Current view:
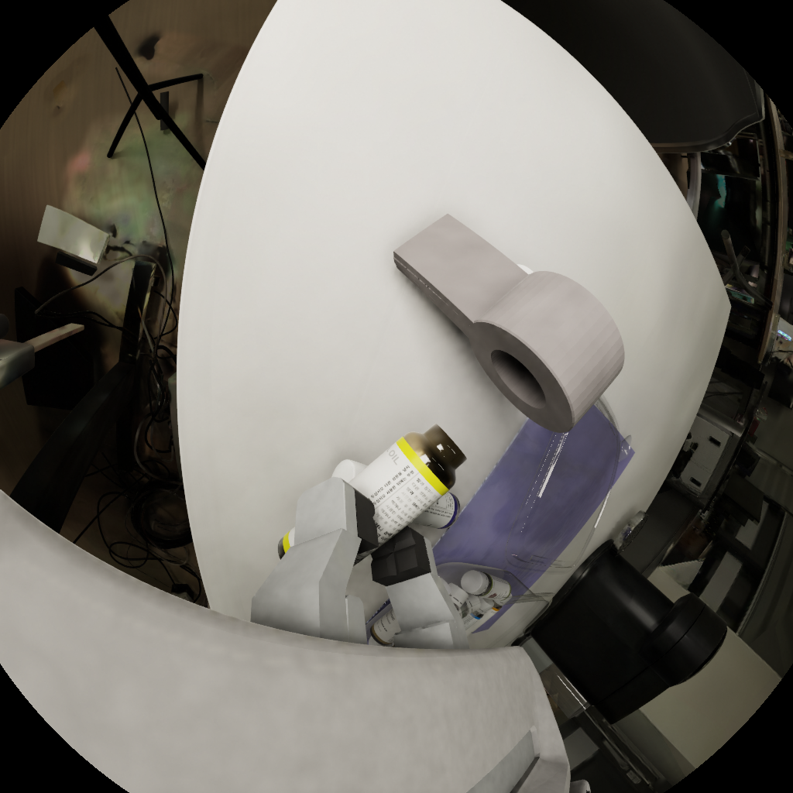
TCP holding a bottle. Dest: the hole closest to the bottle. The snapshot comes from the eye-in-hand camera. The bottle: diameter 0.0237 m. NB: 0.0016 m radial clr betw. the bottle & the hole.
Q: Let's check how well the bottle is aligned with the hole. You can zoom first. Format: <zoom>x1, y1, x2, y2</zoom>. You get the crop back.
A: <zoom>290, 280, 600, 590</zoom>
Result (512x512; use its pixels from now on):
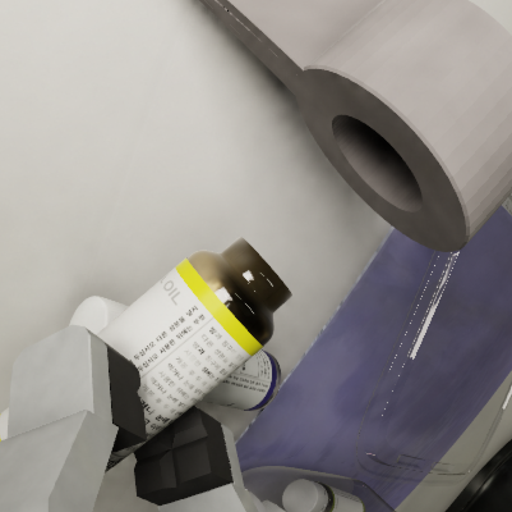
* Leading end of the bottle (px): (266, 266)
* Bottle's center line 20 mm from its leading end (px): (190, 331)
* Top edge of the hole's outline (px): (333, 119)
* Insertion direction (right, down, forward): [0.76, -0.65, 0.05]
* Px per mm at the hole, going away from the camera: 1.6
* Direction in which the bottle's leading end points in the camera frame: [0.76, -0.65, 0.03]
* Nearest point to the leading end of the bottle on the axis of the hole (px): (265, 266)
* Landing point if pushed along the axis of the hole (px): (378, 162)
